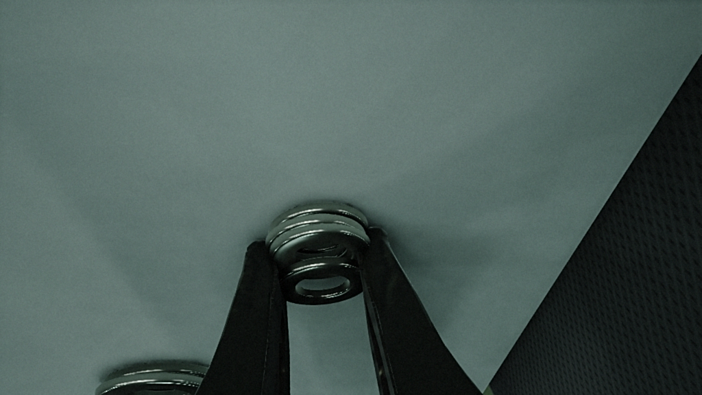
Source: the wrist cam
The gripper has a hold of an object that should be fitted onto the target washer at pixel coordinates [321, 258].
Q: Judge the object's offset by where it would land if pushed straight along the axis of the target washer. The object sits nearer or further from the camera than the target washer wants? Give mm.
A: Further, 8 mm.
